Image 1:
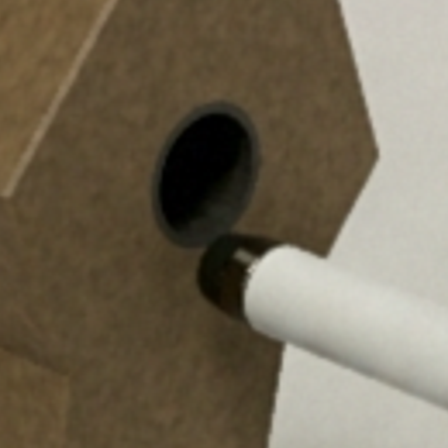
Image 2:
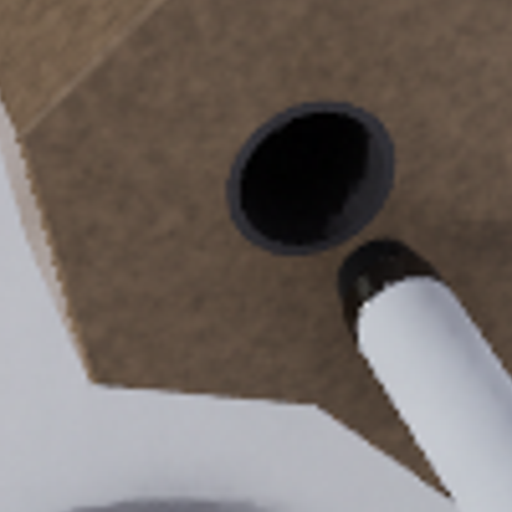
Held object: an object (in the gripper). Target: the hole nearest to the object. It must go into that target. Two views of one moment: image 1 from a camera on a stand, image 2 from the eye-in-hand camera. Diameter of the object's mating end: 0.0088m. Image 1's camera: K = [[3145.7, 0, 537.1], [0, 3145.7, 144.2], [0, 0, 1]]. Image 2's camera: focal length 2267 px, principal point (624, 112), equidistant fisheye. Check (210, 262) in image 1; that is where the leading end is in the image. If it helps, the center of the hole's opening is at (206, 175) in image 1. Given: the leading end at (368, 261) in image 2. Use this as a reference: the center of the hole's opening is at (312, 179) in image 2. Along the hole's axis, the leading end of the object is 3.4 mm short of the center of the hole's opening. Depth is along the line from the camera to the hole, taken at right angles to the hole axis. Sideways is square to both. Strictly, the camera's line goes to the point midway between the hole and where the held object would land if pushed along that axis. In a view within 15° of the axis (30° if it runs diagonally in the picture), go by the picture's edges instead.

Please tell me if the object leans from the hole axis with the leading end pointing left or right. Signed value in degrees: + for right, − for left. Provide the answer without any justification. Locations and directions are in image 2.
1

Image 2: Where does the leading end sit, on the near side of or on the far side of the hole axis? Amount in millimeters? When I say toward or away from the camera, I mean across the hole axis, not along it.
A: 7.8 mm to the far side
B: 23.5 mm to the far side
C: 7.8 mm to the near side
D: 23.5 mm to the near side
A

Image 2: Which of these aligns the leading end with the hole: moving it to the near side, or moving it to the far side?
Near side

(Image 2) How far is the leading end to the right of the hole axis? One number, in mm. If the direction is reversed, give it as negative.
0.1

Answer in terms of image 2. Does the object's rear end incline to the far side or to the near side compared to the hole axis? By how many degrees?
Far side, 1°

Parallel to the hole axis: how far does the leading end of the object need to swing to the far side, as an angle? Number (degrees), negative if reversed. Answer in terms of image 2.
1

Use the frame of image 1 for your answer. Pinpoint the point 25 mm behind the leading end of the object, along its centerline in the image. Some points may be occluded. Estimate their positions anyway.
(400, 340)

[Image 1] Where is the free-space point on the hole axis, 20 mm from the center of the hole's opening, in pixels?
(359, 230)

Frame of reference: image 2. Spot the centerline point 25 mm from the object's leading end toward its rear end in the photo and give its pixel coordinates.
(484, 441)

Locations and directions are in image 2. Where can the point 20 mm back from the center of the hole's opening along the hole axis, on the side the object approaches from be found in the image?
(399, 311)

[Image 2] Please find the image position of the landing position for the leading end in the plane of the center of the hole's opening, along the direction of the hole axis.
(354, 240)

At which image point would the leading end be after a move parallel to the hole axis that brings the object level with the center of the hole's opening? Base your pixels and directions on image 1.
(185, 252)
